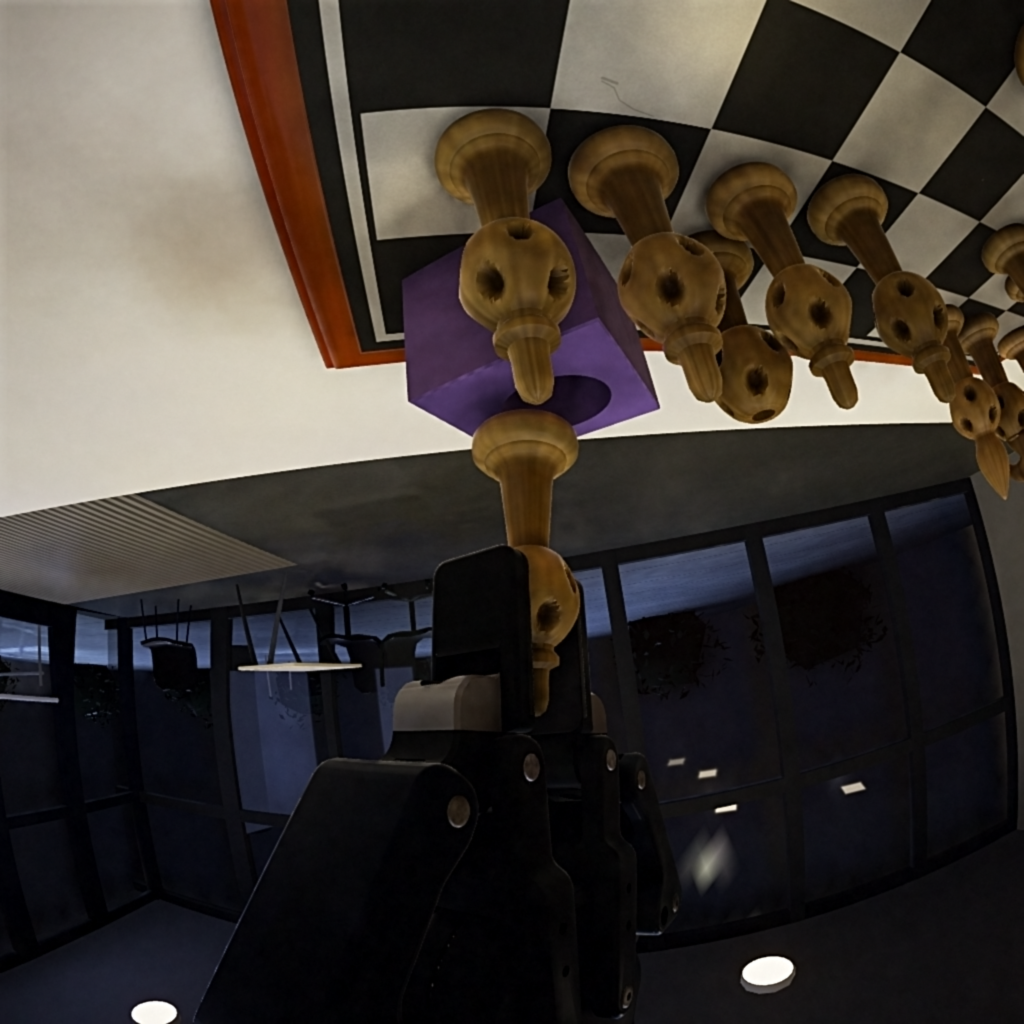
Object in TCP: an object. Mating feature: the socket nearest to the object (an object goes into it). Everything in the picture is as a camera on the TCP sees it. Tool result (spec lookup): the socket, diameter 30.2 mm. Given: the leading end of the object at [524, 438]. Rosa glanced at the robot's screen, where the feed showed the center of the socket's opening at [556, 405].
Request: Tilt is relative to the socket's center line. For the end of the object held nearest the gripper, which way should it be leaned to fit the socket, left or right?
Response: right
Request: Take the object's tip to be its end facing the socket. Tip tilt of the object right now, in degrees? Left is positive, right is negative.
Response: -6°
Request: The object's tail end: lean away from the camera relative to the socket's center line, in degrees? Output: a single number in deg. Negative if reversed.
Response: -9
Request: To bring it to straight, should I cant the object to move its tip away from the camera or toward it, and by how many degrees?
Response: Tip toward the camera, 9°
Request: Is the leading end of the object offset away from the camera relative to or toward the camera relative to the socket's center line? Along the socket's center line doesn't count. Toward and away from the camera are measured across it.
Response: Toward
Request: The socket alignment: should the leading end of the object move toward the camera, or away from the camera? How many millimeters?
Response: Away, 3.2 mm
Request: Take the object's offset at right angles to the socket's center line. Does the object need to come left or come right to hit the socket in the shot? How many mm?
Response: Right, 9.9 mm
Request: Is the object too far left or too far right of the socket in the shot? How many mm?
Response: Left, 9.9 mm
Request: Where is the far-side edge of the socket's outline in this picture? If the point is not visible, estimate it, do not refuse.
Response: [559, 428]
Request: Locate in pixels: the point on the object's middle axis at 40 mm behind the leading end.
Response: [530, 588]
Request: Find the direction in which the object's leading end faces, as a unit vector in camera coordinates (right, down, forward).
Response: [-0.02, -0.90, 0.44]
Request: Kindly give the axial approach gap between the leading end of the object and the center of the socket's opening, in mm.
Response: 9.7 mm
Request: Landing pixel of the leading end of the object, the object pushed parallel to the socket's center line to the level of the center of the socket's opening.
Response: [519, 406]
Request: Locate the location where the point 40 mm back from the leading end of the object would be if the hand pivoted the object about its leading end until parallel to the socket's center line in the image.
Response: [549, 592]
